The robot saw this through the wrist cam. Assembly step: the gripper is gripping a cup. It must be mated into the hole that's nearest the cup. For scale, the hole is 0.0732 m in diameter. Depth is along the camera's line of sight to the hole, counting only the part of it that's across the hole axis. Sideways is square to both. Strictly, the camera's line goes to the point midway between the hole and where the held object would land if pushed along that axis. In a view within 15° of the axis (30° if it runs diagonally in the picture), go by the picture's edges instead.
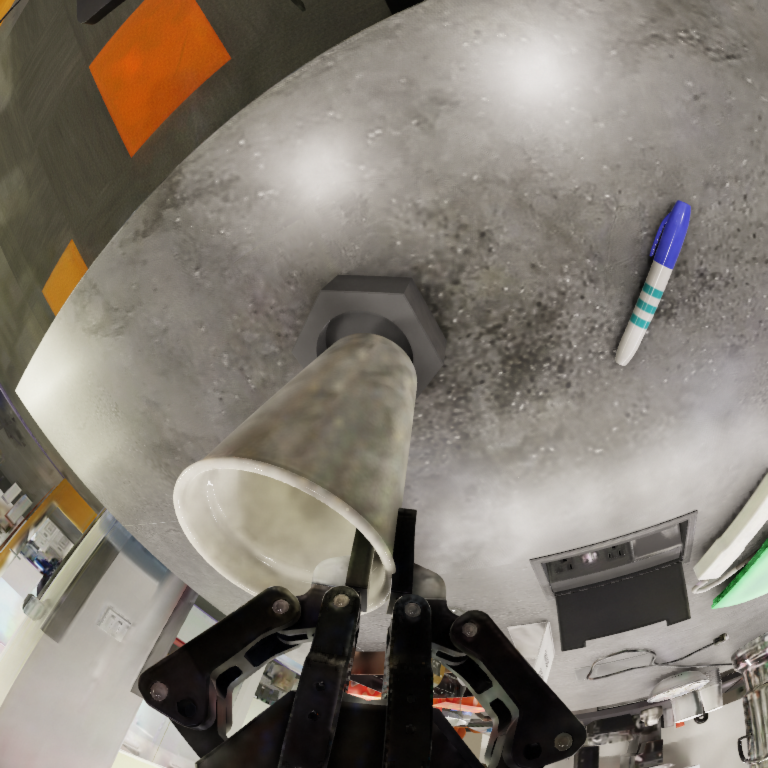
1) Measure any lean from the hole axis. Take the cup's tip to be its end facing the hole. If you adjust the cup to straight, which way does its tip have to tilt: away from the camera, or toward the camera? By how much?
Toward the camera, 3.5 degrees
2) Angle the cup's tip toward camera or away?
toward
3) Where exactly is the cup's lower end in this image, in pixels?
[368, 377]
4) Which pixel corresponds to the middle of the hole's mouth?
[363, 357]
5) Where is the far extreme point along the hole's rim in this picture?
[346, 393]
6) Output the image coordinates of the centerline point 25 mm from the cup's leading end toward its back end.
[358, 396]
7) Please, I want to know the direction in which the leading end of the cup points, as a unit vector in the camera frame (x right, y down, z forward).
[0.21, -0.46, 0.86]
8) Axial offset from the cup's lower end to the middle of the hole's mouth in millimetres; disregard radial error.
27 mm
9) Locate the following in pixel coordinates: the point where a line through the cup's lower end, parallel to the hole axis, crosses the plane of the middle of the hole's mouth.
[377, 359]
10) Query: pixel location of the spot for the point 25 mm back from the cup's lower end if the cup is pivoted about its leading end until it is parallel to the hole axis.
[359, 398]
